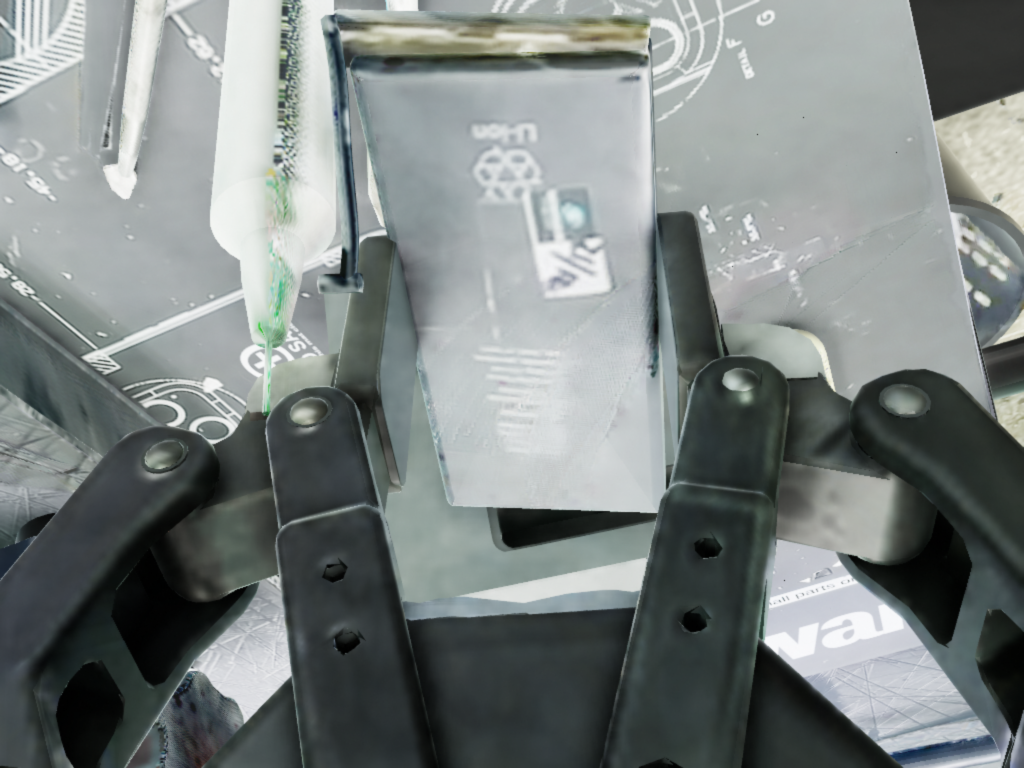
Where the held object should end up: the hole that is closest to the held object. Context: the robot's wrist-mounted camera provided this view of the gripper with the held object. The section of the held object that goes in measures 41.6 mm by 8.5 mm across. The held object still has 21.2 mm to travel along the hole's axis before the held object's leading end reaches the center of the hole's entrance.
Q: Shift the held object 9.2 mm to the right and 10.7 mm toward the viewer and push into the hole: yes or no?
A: No. That move goes the wrong way. Swing the held object's back end 8° toward the viewer, pivoting on its leading end. Roll it 16° anticlockwise, as seen from its back end. Move the held object 9.2 mm to the right and 10.7 mm away from the viewer. Then push it straight in.
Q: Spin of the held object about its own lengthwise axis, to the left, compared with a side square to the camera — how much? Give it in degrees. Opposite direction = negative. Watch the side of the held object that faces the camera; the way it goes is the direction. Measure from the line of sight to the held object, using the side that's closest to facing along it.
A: 10
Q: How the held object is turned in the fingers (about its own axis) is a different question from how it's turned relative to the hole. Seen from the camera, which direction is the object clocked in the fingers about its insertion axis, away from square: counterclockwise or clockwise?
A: clockwise
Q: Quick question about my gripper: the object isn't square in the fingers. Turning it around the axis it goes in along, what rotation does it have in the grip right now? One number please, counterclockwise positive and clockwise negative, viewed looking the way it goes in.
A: -6°
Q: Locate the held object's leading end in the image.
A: (556, 497)
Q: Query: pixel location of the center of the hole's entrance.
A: (603, 504)
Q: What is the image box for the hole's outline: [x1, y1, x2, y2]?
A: [494, 460, 715, 550]
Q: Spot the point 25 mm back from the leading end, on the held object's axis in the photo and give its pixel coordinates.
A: (545, 406)
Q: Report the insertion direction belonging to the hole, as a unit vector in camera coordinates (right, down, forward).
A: [0.10, 0.62, 0.78]
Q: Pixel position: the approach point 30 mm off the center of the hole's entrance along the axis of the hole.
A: (597, 421)
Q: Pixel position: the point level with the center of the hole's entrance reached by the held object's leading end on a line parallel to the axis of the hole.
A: (563, 553)
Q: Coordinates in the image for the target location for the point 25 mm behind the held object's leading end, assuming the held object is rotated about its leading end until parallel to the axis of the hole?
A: (546, 420)
